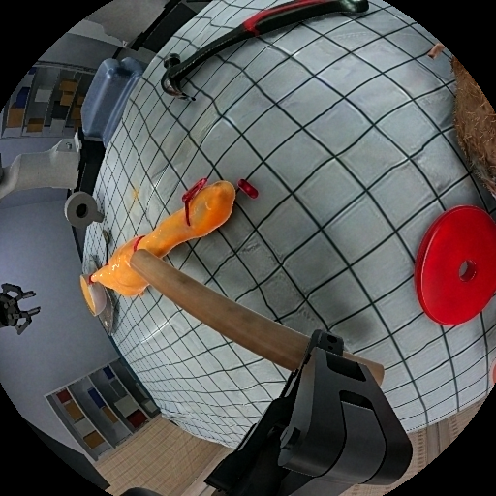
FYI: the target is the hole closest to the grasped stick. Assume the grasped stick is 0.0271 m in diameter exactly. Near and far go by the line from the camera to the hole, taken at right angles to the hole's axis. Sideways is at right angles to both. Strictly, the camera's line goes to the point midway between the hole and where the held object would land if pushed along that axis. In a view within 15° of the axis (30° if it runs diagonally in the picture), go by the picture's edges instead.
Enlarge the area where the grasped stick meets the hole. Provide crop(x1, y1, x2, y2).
crop(60, 150, 230, 320)
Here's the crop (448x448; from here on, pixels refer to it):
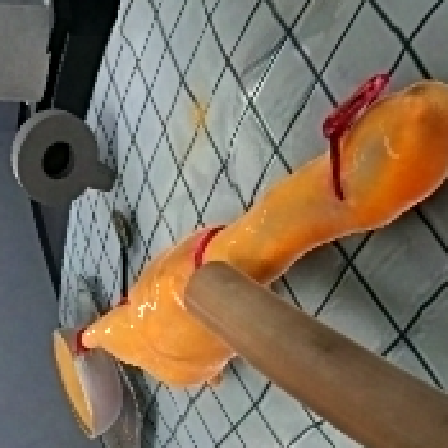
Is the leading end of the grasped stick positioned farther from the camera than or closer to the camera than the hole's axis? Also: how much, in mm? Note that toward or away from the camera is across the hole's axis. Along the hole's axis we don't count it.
Hard to tell from this view: probably between 1.0 mm closer and 9.0 mm farther. A closer look or another angle would help.
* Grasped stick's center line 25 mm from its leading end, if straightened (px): (243, 315)
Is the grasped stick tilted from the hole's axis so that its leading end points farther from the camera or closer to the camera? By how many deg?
1° closer
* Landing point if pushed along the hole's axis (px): (60, 162)
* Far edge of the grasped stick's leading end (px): (229, 305)
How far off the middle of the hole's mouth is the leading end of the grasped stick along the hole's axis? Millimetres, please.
Unclear at this size: probably 219 to 265 mm. A closer look would help.
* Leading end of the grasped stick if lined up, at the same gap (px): (208, 288)
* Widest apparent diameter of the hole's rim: 39 px
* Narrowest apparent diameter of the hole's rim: 33 px
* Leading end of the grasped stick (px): (210, 290)
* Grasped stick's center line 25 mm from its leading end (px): (244, 315)
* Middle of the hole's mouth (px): (58, 160)
